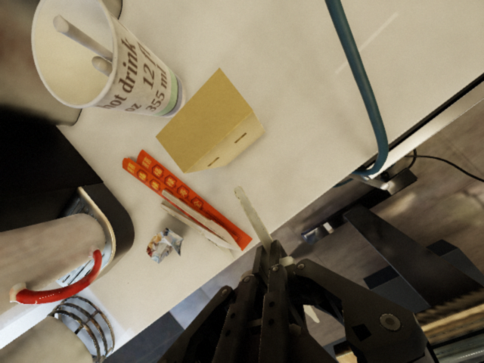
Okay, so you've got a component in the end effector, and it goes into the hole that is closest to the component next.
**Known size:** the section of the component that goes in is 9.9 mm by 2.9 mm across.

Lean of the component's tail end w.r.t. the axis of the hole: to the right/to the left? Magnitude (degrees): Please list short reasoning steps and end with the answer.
Leading end at (236, 187)
50 mm back along its center line: (261, 232)
If it were straight, that would be at (268, 228)
The difference has a component of 7.3 px to the left
At about 1.04 px/mm, that's 7.3 / 1.04 = 7.0 mm
Its tail end leans asin(7.0 / 50) = 8° that way, so its leading end points to the right
=> left, 8 degrees
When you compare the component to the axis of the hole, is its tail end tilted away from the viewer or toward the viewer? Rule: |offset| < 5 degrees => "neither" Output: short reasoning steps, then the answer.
If it were straight, the component would be seen about 90° from end-on
It's seen about 90° from end-on
Its tail end leans 90 - 90 = 0°
=> neither
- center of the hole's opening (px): (213, 161)
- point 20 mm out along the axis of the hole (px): (225, 177)
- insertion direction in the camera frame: [-0.61, -0.79, 0.01]
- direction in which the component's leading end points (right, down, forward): [-0.50, -0.87, 0.01]
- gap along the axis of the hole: 34.1 mm
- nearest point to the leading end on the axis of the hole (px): (234, 188)
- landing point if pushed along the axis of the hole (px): (214, 159)
